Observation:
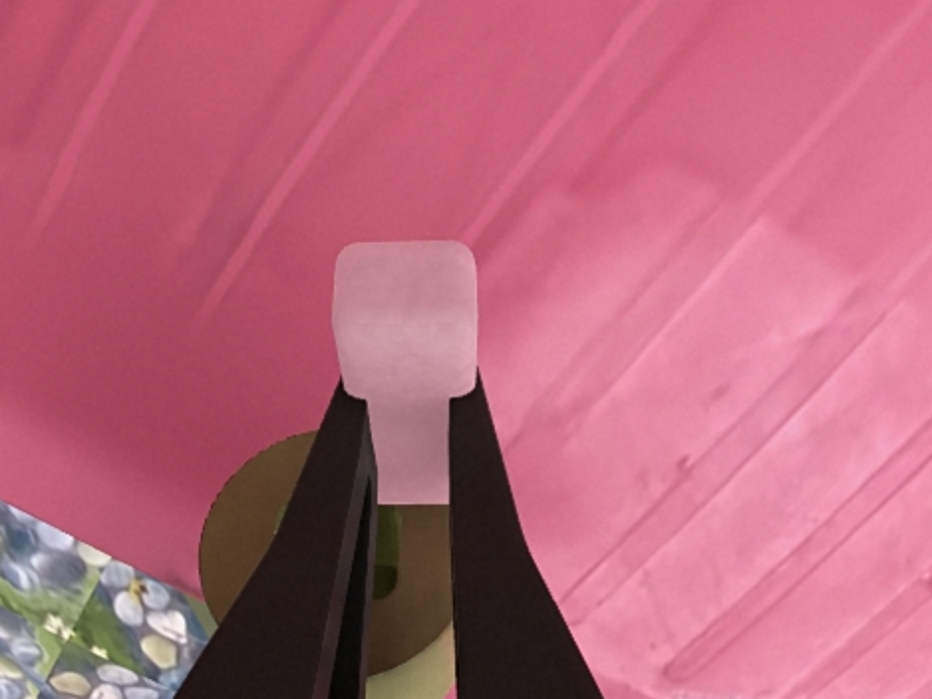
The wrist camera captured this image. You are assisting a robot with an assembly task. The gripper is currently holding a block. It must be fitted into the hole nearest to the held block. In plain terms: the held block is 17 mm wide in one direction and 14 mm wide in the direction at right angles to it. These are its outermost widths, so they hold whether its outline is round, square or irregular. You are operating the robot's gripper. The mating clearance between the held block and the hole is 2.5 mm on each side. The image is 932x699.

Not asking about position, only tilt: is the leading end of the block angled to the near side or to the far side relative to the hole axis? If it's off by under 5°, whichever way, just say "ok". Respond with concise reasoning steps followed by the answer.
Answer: If it were straight, the block would be seen about 28° from end-on
It's seen about 27° from end-on
Its tail end leans 28 - 27 = 1° to the near side, so its leading end points to the far side
Answer: ok

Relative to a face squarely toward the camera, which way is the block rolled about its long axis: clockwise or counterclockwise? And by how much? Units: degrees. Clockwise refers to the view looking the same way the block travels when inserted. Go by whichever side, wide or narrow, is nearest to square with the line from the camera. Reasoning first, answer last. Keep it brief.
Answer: Across its leading end, its midline runs from (368, 471) to (467, 470)
Square to the camera, that would run from (368, 474) to (467, 467)
So it's rolled about 4° clockwise
Answer: 4° clockwise

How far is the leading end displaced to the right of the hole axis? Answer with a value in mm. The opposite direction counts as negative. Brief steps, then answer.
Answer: Leading end at (418, 470), hole at (335, 547)
Gap along the axis ≈ 14.8 mm
Pushed straight in, it lands at (419, 510)
Its miss has a component of 86.9 px right
Scale that way ≈ 5.75 px/mm
Offset = 86.9 / 5.75 = 15.1 mm
Answer: 15.1

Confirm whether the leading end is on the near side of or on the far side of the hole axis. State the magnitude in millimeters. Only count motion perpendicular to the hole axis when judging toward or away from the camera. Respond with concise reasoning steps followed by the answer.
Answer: Leading end at (418, 470), hole at (335, 547)
Gap along the axis ≈ 14.8 mm
Pushed straight in, it lands at (419, 510)
Its miss has a component of 26.4 px to the far side
Scale that way ≈ 5.21 px/mm
Offset = 26.4 / 5.21 = 5.1 mm
Answer: 5.1 mm to the far side

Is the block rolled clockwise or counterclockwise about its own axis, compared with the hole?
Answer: counterclockwise

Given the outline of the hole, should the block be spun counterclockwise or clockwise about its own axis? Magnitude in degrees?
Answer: 2° clockwise

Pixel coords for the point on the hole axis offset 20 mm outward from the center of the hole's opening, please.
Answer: (324, 495)

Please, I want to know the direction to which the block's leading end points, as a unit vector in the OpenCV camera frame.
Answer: [0.03, 0.43, 0.90]

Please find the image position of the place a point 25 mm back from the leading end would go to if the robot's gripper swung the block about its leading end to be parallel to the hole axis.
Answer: (416, 385)

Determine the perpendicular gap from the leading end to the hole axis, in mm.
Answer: 16.0
